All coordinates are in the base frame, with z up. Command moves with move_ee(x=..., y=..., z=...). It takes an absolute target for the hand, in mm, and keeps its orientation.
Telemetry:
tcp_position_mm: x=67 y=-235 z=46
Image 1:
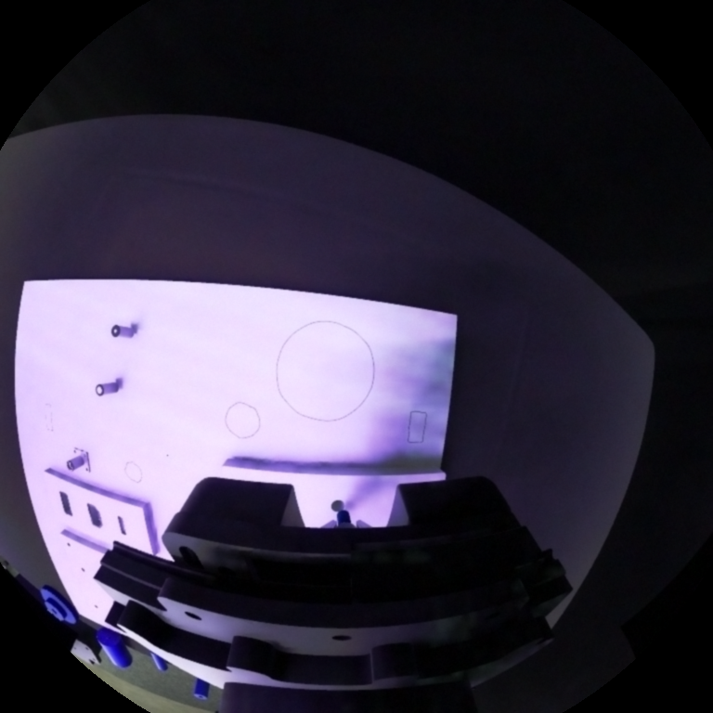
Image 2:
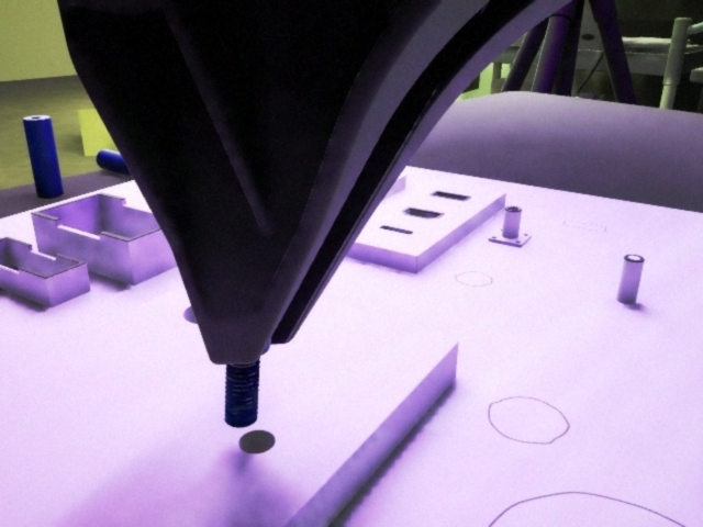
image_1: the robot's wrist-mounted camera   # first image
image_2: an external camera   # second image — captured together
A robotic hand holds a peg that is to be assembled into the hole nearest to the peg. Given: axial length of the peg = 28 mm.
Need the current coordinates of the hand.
x=67 y=-235 z=46
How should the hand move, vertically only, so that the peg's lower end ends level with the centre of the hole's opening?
move_ee(x=67, y=-235, z=39)
